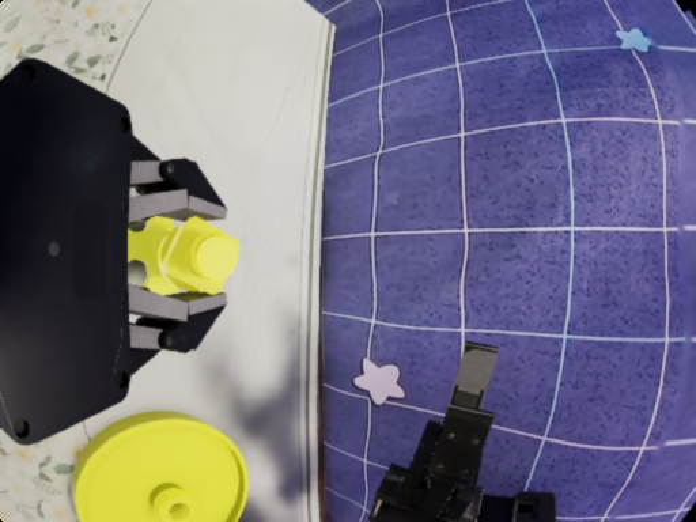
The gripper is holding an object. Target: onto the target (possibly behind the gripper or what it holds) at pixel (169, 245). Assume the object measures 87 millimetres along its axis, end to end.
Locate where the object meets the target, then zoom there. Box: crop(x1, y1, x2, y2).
crop(120, 170, 260, 310)
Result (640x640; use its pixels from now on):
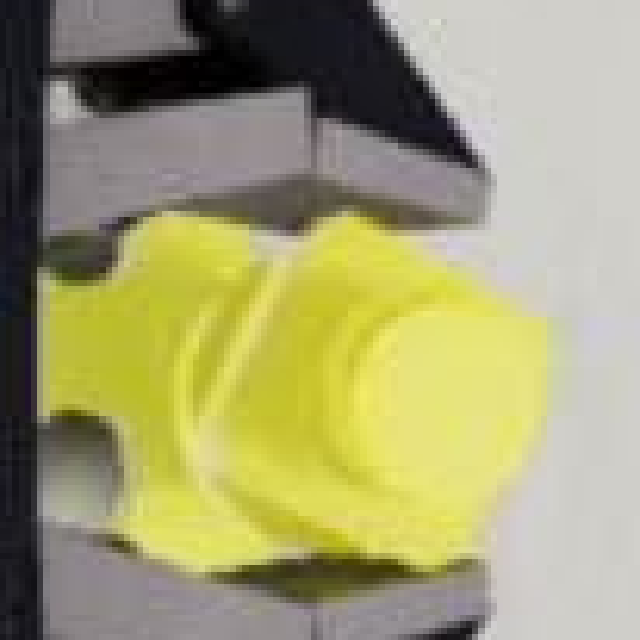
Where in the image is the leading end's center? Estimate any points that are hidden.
[301, 399]
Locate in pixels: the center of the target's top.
[229, 343]
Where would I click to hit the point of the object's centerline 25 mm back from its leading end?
[328, 397]
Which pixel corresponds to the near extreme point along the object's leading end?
[174, 415]
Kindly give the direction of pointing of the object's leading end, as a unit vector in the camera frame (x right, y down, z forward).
[-0.64, 0.00, 0.77]
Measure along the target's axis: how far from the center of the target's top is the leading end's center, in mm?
Unclear at this size: roughly 9 to 35 mm. A closer look would settle it.
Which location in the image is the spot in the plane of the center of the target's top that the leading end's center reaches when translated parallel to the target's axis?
[230, 403]
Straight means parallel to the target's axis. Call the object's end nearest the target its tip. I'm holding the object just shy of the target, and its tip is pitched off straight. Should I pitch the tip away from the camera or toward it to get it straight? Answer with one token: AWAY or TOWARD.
TOWARD
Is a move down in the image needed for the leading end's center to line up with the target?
no
